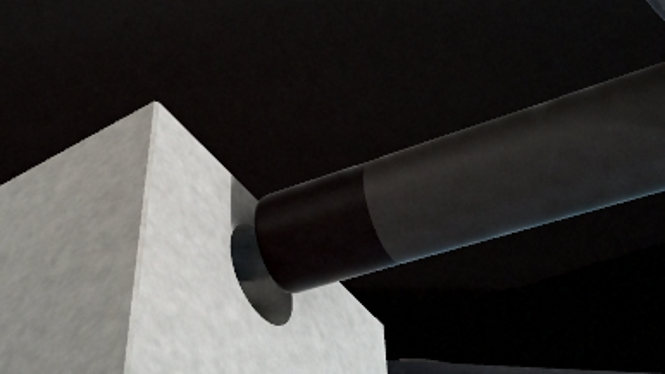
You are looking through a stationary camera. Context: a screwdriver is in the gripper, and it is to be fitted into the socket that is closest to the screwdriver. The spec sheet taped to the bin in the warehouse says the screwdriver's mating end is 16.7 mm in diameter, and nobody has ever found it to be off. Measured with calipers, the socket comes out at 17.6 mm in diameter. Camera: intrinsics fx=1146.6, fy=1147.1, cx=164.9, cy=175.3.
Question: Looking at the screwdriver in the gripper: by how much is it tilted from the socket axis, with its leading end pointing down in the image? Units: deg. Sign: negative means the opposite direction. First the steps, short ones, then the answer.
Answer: Leading end at (275, 245)
50 mm back along its center line: (585, 150)
If it were straight, that would be at (568, 116)
The difference has a component of 38.8 px down in the image
At about 7.05 px/mm, that's 38.8 / 7.05 = 5.5 mm
Its tail end leans asin(5.5 / 50) = 6° that way, so its leading end points up in the image
Answer: -6

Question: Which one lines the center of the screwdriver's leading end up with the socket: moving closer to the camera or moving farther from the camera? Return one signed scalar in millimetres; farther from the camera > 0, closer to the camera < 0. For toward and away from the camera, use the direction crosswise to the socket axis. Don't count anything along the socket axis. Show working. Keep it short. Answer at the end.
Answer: Leading end at (275, 245), socket at (262, 273)
Gap along the axis ≈ 2.8 mm
Pushed straight in, it lands at (261, 252)
Its miss has a component of 8.3 px farther from the camera
Scale that way ≈ 2.7 px/mm
Offset = 8.3 / 2.7 = 3.1 mm
Answer: -3.1

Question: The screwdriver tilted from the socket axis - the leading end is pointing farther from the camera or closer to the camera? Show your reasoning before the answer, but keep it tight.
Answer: If it were straight, the screwdriver would be seen about 65° from end-on
It's seen about 68° from end-on
Its tail end leans 68 - 65 = 3° farther from the camera, so its leading end points closer to the camera
Answer: closer

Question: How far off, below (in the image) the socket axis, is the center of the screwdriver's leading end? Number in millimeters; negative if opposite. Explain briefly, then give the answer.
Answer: Leading end at (275, 245), socket at (262, 273)
Gap along the axis ≈ 2.8 mm
Pushed straight in, it lands at (261, 252)
Its miss has a component of 20.2 px up in the image
Scale that way ≈ 6.19 px/mm
Offset = 20.2 / 6.19 = 3.3 mm
Answer: -3.3

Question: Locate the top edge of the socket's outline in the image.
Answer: (240, 223)

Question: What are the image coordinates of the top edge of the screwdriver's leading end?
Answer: (259, 197)

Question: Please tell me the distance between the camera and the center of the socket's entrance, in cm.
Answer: 18.6 cm

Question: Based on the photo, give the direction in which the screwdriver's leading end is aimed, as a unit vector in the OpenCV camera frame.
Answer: [-0.85, 0.30, 0.44]
